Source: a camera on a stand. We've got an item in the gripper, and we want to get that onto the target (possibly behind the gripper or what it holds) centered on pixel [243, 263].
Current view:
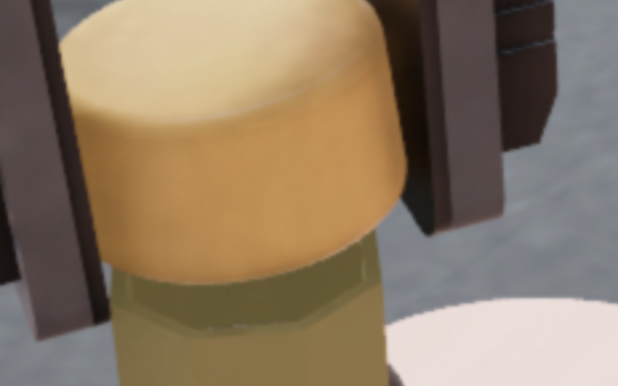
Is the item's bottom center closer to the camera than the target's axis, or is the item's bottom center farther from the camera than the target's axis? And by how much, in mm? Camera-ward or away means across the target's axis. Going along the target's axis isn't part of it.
Farther, 7.8 mm
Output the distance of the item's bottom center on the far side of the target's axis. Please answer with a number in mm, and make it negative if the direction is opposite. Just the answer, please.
7.8
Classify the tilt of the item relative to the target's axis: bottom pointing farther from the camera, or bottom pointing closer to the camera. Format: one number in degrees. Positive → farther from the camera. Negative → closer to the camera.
1
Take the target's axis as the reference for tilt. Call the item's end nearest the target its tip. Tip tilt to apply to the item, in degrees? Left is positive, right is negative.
+4°
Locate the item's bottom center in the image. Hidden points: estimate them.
[239, 198]
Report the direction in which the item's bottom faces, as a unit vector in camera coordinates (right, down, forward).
[0.15, 0.87, 0.46]
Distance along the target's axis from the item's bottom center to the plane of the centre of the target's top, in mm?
2.3 mm
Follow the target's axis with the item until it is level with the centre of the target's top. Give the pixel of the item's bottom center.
[241, 220]
